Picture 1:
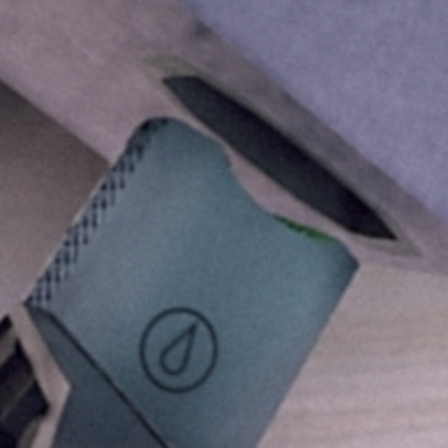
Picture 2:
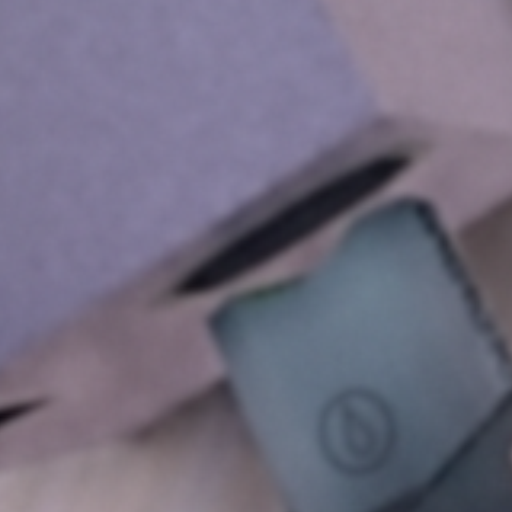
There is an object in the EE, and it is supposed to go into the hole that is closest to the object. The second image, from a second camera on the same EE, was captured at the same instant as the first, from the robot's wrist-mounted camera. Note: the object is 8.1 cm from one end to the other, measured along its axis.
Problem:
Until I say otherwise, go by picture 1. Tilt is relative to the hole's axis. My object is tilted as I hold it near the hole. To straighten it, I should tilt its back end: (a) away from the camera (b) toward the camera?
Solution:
a

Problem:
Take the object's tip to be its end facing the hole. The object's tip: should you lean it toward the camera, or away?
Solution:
toward

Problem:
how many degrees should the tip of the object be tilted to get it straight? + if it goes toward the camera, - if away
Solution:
+5.1°

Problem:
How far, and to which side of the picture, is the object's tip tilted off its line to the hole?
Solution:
1.9° to the left

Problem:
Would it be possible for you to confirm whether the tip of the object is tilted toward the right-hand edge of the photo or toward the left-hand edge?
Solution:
It is tilted toward the left-hand edge.

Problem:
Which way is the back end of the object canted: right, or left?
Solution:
It's canted right.

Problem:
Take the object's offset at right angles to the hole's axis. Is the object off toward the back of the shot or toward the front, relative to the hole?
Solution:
Toward the back
